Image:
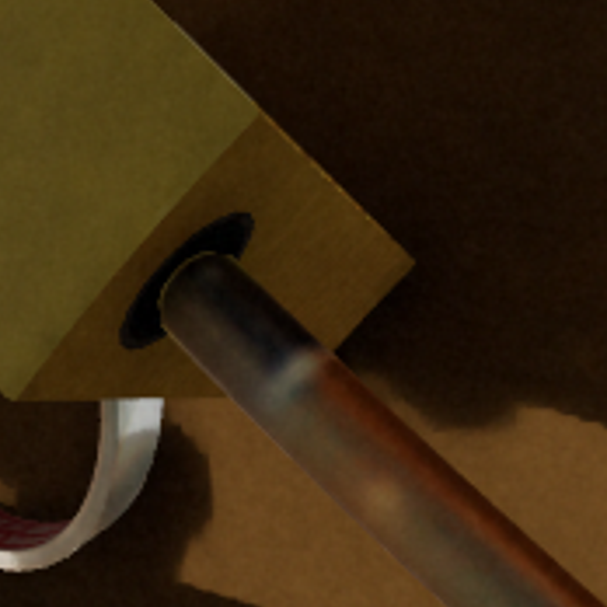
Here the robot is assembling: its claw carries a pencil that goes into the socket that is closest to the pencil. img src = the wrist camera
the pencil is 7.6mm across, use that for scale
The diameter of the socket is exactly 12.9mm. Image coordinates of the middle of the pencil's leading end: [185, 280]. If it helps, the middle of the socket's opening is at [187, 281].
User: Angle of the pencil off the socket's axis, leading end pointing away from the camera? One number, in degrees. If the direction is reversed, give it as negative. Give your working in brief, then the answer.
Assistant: If it were straight, the pencil would be seen about 71° from end-on
It's seen about 62° from end-on
Its rear end leans 71 - 62 = 9° nearer to the camera, so its leading end points further from the camera
Answer: 9
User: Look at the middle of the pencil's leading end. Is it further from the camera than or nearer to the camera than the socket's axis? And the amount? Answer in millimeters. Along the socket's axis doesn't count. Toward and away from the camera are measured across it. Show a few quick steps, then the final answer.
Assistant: Leading end at [185, 280], socket at [187, 281]
Gap along the axis ≈ 1.5 mm
Pushed straight in, it lands at [173, 267]
Its miss has a component of 19.3 px nearer to the camera
Scale that way ≈ 4.06 px/mm
Offset = 19.3 / 4.06 = 4.8 mm
Answer: Nearer, 4.8 mm
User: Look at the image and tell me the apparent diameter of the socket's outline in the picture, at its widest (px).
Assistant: 160 px
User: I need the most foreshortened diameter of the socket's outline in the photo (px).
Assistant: 50 px
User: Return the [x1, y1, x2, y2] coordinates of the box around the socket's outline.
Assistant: [128, 221, 244, 341]
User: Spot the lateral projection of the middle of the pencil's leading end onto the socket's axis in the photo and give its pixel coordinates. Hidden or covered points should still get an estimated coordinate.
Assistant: [199, 293]
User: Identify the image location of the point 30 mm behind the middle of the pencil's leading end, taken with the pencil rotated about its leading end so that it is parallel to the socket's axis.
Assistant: [462, 554]
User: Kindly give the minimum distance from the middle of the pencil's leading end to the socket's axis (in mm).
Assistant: 4.8 mm
